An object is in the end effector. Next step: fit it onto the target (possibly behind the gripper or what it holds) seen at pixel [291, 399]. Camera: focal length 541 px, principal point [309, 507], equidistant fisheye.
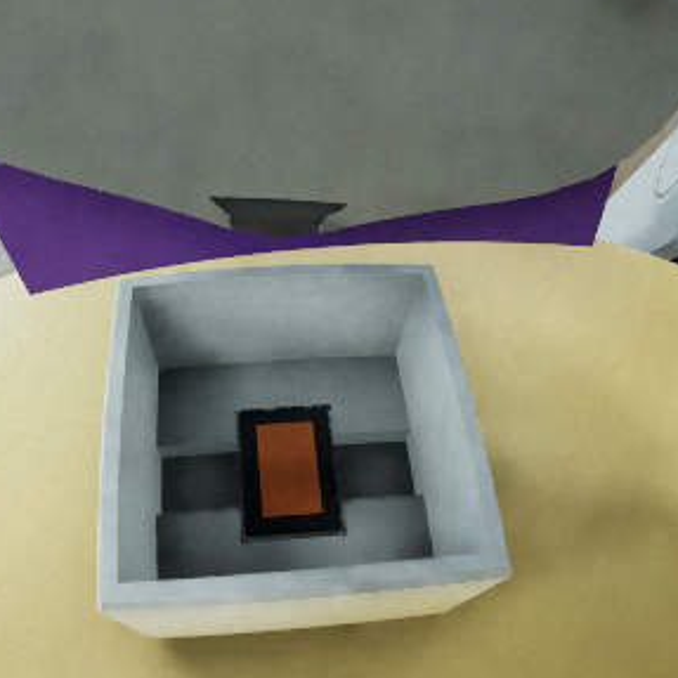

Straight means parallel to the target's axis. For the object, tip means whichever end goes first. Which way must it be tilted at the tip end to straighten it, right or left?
left

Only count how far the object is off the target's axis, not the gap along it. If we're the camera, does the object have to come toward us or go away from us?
toward us

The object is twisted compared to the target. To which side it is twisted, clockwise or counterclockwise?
Clockwise

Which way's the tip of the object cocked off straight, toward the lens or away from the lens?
Toward

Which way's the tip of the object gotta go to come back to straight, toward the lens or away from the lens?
Away
